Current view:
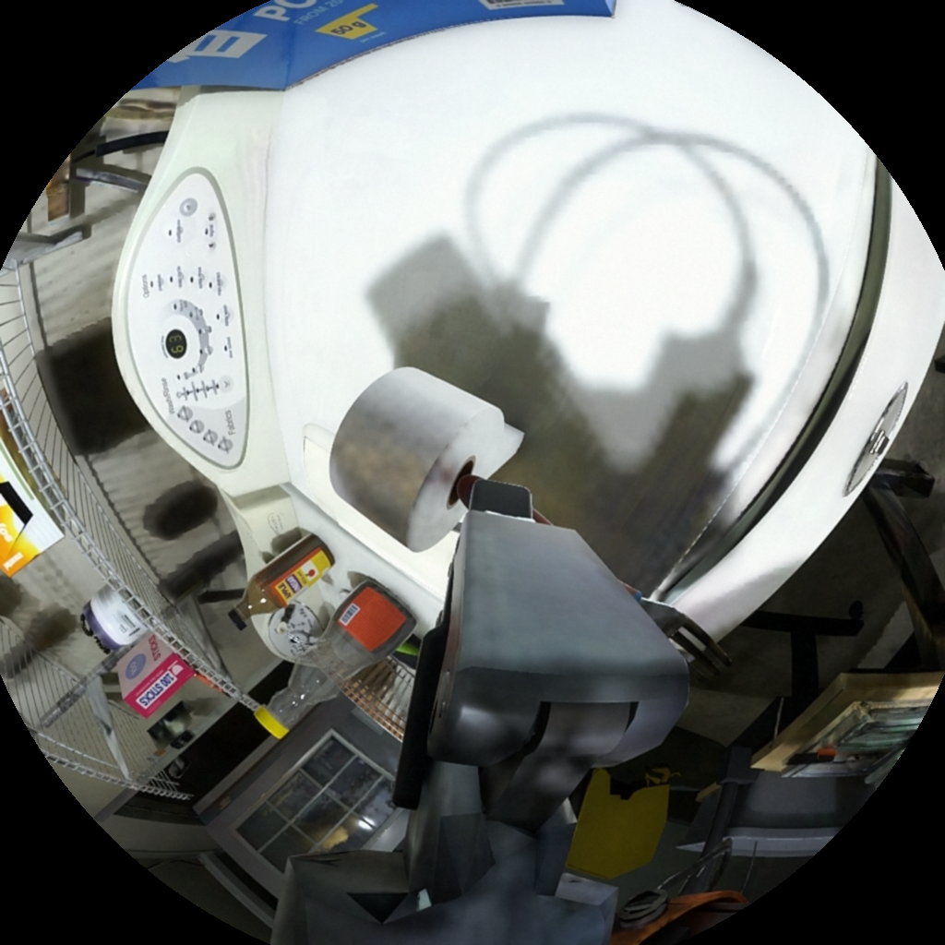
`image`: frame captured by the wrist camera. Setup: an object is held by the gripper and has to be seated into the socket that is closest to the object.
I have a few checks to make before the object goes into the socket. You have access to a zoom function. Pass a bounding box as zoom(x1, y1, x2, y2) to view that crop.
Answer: zoom(420, 420, 530, 530)
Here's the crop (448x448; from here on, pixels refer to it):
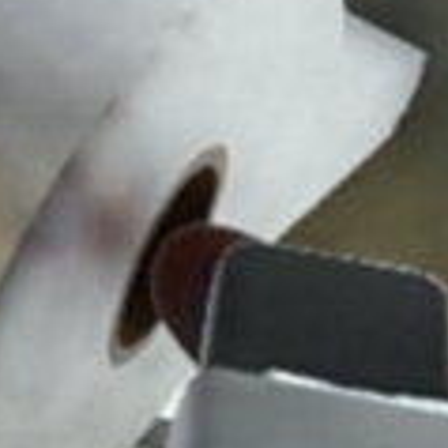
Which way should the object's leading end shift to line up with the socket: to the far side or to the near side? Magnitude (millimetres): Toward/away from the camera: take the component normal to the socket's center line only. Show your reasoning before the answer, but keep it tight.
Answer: Leading end at (160, 251), socket at (167, 259)
Gap along the axis ≈ 1.7 mm
Pushed straight in, it lands at (147, 243)
Its miss has a component of 25.4 px to the near side
Scale that way ≈ 2.9 px/mm
Offset = 25.4 / 2.9 = 8.8 mm
Answer: 8.8 mm to the far side
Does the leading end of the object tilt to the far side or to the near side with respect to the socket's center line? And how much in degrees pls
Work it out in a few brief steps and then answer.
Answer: If it were straight, the object would be seen about 72° from end-on
It's seen about 67° from end-on
Its back end leans 72 - 67 = 5° to the near side, so its leading end points to the far side
Answer: 5° to the far side
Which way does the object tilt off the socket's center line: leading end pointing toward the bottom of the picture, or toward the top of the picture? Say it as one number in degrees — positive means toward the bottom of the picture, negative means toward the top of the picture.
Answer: -5
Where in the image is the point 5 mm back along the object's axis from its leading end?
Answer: (196, 278)
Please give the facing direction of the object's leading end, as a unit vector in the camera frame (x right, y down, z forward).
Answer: [-0.75, -0.54, 0.37]
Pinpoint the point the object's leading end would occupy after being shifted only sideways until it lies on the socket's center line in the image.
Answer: (180, 267)
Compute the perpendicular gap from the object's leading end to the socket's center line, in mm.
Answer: 8.8
